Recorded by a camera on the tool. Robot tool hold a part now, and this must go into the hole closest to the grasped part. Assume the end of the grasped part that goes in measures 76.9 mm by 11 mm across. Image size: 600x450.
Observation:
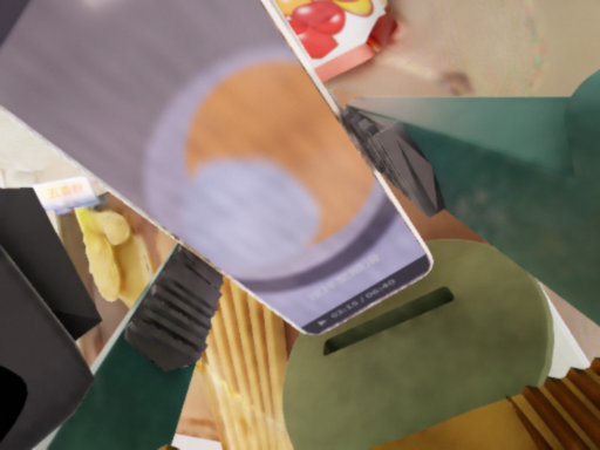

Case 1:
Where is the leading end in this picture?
(368, 300)
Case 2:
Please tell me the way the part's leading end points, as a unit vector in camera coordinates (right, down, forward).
[0.61, 0.64, 0.46]
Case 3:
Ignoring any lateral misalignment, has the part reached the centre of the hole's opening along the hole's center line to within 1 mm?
No
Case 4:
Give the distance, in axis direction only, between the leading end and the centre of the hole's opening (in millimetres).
15.5 mm
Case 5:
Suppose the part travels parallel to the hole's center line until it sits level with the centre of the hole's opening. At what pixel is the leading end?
(385, 321)
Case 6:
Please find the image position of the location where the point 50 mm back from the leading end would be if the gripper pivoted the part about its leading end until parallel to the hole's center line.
(309, 228)
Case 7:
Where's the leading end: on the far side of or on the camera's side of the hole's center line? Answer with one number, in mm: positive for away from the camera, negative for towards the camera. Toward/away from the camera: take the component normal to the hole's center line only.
-0.8
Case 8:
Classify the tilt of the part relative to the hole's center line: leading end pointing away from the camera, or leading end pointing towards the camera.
Away
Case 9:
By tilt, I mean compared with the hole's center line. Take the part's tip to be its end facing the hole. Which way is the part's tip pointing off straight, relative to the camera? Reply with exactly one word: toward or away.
away
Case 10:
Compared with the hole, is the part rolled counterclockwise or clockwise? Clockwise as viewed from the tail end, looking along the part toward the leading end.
Counterclockwise
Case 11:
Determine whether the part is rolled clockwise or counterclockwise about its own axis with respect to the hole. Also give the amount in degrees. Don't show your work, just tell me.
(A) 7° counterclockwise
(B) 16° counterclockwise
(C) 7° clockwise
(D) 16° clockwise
A
